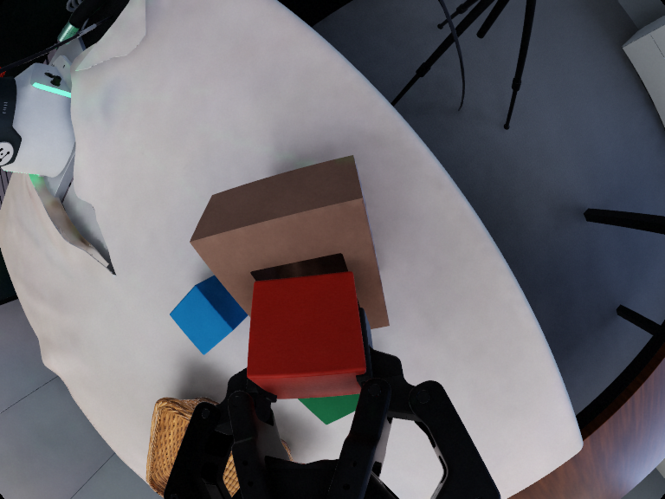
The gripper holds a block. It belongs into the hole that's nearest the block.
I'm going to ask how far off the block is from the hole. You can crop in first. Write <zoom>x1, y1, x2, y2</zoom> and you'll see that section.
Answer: <zoom>200, 190, 400, 390</zoom>
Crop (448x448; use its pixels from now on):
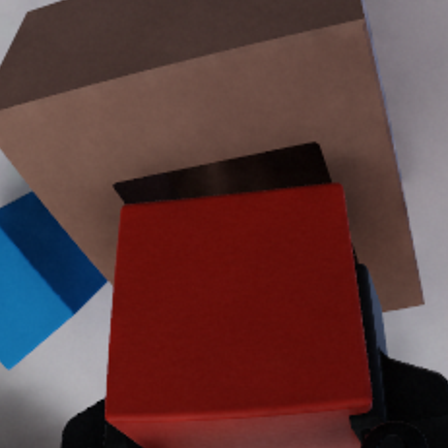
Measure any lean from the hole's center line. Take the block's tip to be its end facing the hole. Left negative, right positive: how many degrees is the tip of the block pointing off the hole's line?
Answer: -3°
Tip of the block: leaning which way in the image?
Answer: Left
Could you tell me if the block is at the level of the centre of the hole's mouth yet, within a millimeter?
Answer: No
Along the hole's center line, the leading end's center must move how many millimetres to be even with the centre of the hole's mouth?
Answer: 6 mm
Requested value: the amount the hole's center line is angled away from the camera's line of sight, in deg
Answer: 53°
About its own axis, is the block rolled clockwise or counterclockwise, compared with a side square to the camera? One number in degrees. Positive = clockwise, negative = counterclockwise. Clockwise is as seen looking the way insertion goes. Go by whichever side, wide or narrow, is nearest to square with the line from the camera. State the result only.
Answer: -8
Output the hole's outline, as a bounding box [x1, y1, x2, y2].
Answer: [110, 140, 359, 292]
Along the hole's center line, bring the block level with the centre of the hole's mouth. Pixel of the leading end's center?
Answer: (246, 228)
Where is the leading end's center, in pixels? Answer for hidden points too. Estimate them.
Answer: (245, 248)
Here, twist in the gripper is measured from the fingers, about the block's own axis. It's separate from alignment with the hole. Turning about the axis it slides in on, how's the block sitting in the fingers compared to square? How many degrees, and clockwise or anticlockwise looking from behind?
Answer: 11 degrees clockwise
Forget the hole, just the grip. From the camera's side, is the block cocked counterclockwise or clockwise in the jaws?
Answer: clockwise
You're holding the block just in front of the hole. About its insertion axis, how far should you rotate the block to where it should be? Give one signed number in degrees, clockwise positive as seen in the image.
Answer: -9°
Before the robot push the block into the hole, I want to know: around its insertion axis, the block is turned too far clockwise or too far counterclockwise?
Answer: Too far clockwise
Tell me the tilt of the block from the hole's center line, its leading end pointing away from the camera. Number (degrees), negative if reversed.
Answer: -5
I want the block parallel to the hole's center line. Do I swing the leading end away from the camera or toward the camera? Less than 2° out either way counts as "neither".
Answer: Away
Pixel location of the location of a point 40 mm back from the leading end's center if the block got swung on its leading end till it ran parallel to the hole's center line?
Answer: (244, 398)
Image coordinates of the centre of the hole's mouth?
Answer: (243, 228)
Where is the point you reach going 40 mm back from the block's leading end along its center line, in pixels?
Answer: (252, 404)
